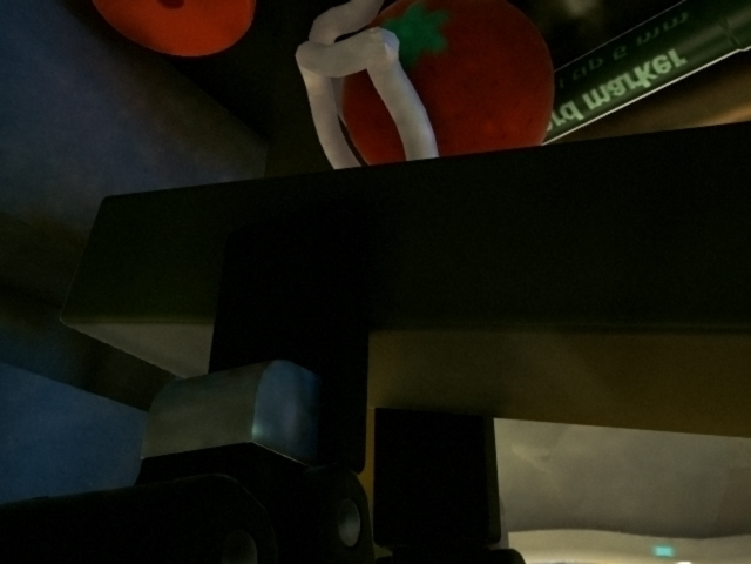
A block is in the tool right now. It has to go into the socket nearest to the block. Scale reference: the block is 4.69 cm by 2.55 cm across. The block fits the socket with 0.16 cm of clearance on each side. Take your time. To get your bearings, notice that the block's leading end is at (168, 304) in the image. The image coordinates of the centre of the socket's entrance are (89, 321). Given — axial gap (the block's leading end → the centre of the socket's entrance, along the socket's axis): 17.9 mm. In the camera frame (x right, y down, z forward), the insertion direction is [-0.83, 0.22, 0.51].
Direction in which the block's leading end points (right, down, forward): [-0.85, 0.02, 0.52]
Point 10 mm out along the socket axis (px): (121, 312)
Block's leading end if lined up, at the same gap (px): (147, 304)
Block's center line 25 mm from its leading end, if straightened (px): (260, 277)
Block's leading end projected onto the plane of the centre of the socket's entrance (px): (110, 321)

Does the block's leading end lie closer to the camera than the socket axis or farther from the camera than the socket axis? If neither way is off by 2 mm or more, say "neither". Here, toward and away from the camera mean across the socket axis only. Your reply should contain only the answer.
Farther

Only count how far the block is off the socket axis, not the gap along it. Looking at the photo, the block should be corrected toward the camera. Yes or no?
Yes

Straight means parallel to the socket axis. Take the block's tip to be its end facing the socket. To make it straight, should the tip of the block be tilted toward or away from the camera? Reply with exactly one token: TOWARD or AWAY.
TOWARD

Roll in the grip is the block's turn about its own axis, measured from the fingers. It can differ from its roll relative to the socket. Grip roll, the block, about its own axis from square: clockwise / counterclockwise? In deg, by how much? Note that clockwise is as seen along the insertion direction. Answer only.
1° counterclockwise

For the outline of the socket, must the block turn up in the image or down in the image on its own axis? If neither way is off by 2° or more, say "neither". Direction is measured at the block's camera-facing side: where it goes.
neither

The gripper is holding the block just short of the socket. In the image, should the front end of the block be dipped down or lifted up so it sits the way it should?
down
